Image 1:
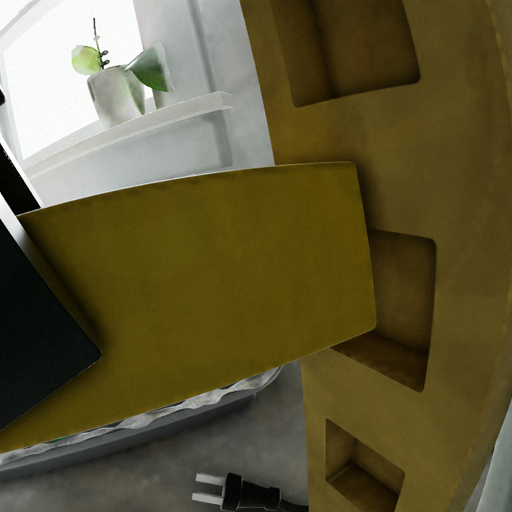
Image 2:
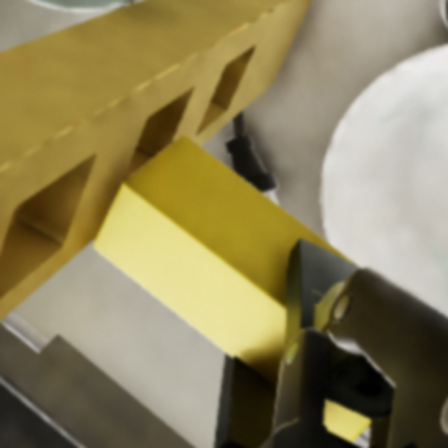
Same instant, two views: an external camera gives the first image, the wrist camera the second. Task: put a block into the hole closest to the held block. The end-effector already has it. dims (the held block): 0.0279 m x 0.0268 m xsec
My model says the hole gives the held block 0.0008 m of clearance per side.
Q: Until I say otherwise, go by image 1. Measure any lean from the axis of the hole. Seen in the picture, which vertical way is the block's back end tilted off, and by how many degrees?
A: Up, 6°
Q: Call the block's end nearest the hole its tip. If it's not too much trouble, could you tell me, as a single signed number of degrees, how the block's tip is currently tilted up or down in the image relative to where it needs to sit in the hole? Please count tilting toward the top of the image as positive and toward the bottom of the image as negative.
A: -6°
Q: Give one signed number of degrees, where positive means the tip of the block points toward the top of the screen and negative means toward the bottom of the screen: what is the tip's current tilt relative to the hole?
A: -6
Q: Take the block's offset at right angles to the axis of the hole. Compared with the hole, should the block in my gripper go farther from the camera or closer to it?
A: It should go closer to the camera.
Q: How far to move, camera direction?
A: 2.1 mm toward the camera.
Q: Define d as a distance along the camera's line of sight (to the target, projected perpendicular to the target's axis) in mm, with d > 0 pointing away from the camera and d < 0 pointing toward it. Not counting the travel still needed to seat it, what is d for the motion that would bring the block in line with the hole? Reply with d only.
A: -2.1
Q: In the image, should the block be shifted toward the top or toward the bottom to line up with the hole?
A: Toward the bottom
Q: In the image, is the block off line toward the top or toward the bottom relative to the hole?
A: Toward the top
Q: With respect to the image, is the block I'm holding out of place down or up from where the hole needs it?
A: up
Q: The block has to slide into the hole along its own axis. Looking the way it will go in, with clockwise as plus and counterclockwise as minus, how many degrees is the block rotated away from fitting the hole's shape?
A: -9°
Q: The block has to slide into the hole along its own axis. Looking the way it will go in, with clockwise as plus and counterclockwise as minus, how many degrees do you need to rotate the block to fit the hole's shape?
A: +9°
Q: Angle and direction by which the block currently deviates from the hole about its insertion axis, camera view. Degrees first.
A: 9° counterclockwise
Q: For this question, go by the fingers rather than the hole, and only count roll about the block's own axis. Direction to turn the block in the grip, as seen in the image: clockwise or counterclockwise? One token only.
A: clockwise
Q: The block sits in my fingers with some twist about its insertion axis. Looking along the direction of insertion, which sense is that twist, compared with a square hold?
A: Counterclockwise
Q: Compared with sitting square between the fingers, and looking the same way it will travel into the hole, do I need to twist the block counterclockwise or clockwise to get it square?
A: clockwise
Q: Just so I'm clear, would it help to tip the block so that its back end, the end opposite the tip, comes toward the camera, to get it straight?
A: Yes
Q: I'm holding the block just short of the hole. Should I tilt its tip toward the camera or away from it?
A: Away from the camera.
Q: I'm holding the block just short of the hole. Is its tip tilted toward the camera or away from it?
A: Toward the camera.
